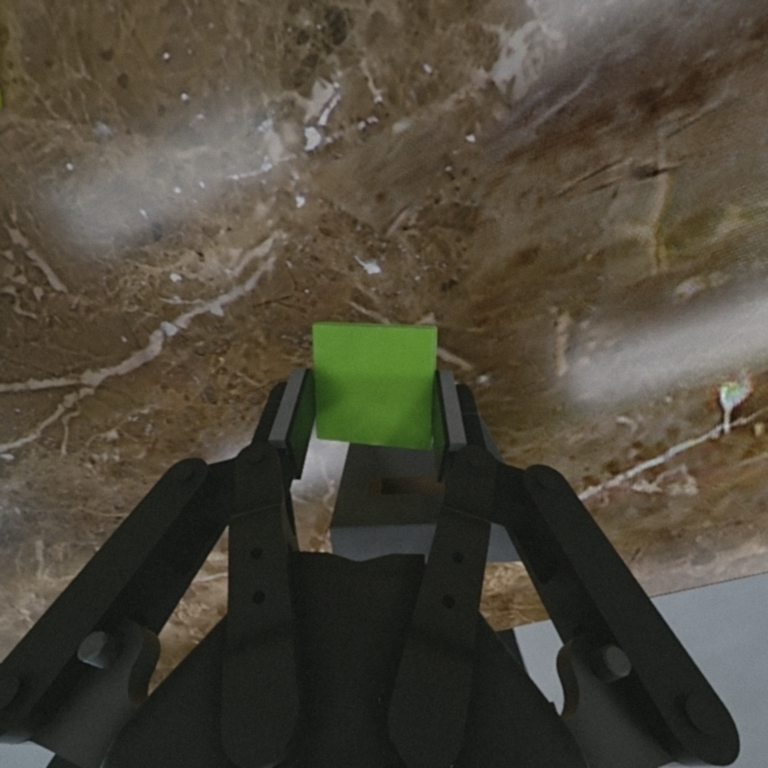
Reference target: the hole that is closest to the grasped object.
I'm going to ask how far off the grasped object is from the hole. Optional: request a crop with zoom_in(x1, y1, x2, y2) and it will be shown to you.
zoom_in(220, 240, 610, 630)
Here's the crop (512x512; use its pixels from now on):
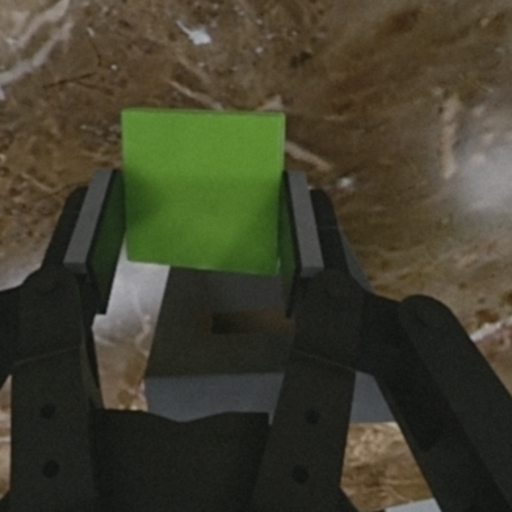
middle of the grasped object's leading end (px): [202, 263]
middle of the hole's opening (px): [284, 320]
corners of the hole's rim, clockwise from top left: [211, 313], [354, 307], [364, 329], [209, 334]
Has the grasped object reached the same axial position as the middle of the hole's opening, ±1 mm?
no
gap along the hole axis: 24.9 mm
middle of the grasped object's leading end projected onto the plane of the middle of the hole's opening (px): [207, 328]
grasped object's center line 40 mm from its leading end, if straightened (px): [192, 142]
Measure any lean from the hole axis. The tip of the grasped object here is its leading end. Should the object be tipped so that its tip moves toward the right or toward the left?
Its tip should move toward the right.
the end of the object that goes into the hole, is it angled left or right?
left
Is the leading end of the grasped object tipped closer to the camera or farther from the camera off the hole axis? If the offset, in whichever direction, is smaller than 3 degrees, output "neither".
closer
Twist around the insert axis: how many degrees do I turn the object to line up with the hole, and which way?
10°, counterclockwise
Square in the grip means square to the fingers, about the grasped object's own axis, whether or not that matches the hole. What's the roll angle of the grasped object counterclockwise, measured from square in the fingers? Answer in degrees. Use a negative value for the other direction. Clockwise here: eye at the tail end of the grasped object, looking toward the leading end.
-11
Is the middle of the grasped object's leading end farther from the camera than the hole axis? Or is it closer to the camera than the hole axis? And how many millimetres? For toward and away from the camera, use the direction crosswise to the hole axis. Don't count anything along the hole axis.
closer, 3.3 mm
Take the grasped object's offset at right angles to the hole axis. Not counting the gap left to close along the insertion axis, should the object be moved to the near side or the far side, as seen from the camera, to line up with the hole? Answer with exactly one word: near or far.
far
